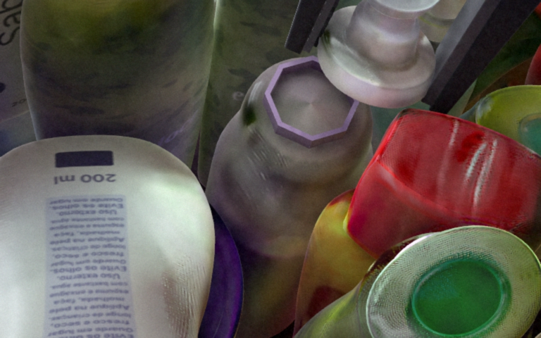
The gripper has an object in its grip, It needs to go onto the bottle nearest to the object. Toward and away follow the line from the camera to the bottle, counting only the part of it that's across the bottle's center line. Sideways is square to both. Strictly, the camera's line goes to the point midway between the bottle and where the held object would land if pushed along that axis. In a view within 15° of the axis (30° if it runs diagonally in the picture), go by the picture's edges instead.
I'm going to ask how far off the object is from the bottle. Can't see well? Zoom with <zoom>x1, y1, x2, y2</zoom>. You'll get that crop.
<zoom>200, 0, 520, 320</zoom>
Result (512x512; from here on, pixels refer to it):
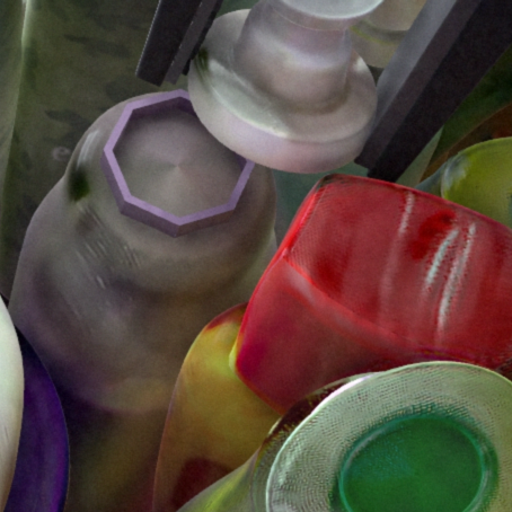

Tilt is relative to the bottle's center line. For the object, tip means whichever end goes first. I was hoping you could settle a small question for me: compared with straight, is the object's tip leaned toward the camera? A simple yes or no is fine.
Yes

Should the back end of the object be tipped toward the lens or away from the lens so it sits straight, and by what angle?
Toward the lens, 20°
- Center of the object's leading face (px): (277, 107)
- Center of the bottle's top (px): (179, 155)
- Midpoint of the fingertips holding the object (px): (283, 80)
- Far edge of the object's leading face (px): (298, 53)
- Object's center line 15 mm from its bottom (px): (306, 38)
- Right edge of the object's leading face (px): (367, 143)
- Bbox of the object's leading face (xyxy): [186, 43, 368, 175]
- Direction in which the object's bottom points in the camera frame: [-0.25, 0.67, 0.70]
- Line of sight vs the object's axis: 51°
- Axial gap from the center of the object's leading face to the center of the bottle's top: 23.3 mm
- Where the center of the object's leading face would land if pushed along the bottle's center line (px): (249, 172)
